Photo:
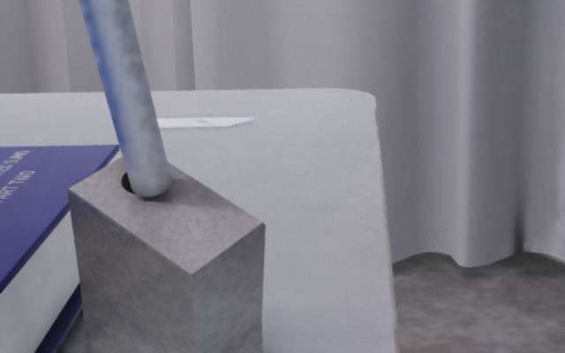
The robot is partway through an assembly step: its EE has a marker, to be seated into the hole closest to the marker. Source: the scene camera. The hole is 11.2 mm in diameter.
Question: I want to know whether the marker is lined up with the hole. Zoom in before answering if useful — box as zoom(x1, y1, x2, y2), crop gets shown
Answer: zoom(70, 90, 240, 260)
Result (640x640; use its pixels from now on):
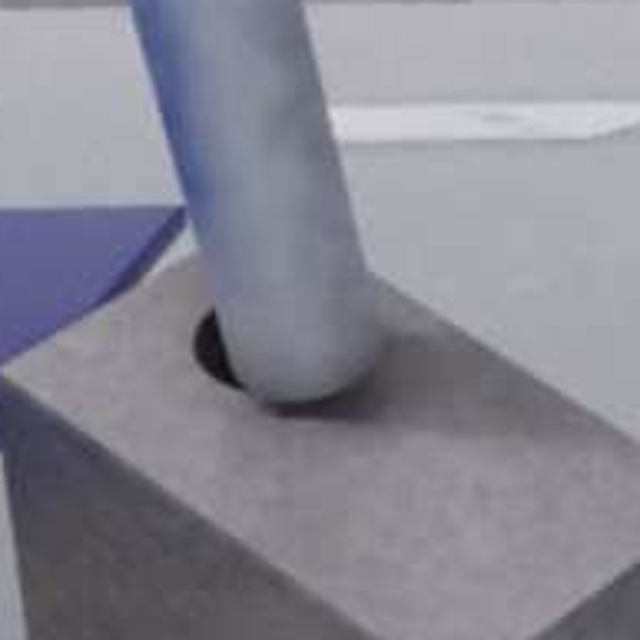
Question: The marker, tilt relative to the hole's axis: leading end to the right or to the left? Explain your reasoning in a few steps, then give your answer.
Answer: Leading end at [308, 355]
20 mm back along its center line: [247, 122]
If it were straight, that would be at [293, 116]
The difference has a component of 46.6 px to the left
At about 15.93 px/mm, that's 46.6 / 15.93 = 2.9 mm
Its rear end leans asin(2.9 / 20) = 8° that way, so its leading end points to the right
=> Right
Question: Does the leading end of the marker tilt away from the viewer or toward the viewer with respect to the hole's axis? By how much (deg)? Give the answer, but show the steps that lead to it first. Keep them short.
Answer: If it were straight, the marker would be seen about 50° from end-on
It's seen about 50° from end-on
Its rear end leans 50 - 50 = 0°
=> 0°
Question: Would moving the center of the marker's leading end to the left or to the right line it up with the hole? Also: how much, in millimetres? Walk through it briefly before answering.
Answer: Leading end at [308, 355], hole at [276, 339]
Gap along the axis ≈ 1.2 mm
Pushed straight in, it lands at [309, 369]
Its miss has a component of 30.5 px to the right
Scale that way ≈ 14.97 px/mm
Offset = 30.5 / 14.97 = 2.0 mm
=> Left, 2.0 mm
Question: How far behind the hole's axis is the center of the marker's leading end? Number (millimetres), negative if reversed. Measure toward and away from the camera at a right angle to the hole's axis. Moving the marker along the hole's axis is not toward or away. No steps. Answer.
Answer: -3.2
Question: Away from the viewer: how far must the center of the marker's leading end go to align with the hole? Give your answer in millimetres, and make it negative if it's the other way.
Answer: +3.2
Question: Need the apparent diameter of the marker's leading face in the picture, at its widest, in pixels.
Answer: 154 px
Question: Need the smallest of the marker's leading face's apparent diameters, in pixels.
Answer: 98 px
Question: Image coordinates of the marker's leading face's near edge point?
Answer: [311, 406]
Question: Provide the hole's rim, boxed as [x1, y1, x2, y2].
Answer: [193, 287, 359, 394]
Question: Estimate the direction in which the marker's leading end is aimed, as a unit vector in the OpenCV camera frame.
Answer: [0.11, 0.74, 0.66]
